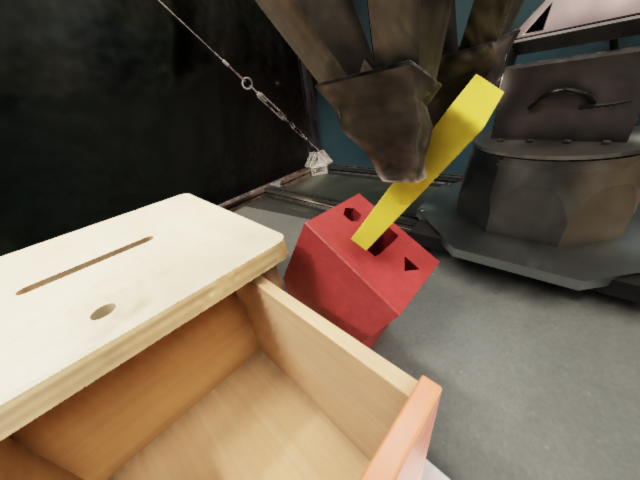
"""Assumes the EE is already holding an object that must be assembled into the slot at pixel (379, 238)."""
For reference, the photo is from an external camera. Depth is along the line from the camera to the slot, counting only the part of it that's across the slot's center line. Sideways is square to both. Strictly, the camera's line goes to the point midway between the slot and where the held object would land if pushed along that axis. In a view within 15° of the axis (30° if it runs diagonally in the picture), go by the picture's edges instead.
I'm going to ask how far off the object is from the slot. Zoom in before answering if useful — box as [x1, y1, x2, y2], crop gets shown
[270, 50, 580, 360]
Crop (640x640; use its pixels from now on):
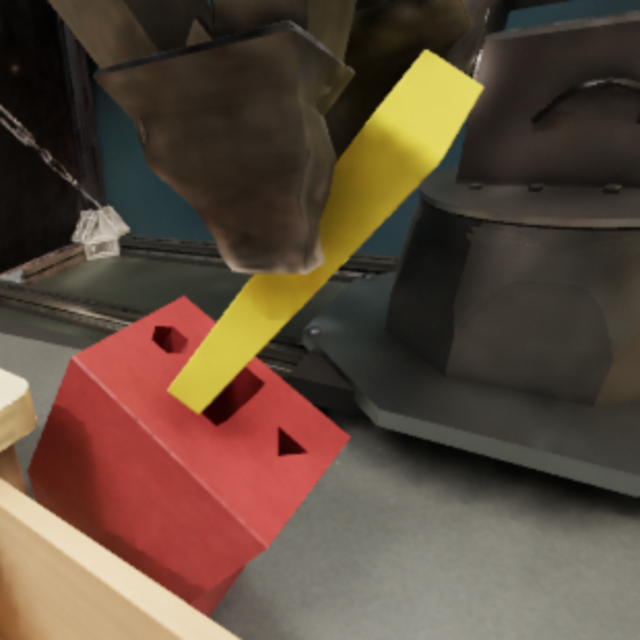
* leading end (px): (205, 372)
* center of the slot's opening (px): (226, 390)
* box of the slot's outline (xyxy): [182, 356, 266, 428]
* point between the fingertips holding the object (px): (315, 239)
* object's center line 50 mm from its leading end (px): (320, 233)
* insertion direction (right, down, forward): [-0.30, 0.61, 0.73]
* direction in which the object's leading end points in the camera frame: [-0.22, 0.44, 0.87]
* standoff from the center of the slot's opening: 9.1 mm
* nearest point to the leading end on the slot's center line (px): (243, 369)
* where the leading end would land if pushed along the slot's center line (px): (189, 393)
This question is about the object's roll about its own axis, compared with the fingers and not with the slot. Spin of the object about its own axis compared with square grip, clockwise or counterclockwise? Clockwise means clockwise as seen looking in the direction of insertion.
counterclockwise
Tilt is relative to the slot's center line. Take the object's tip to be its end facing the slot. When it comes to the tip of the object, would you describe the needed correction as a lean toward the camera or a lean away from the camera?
Toward
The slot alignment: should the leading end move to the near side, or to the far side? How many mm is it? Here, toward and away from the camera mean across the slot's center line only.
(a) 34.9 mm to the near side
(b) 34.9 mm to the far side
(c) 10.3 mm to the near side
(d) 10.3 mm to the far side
d
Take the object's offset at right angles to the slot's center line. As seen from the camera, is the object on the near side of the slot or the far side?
near
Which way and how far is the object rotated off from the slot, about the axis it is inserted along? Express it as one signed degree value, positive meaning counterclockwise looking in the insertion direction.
+11°
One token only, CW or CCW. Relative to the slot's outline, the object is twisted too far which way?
CCW
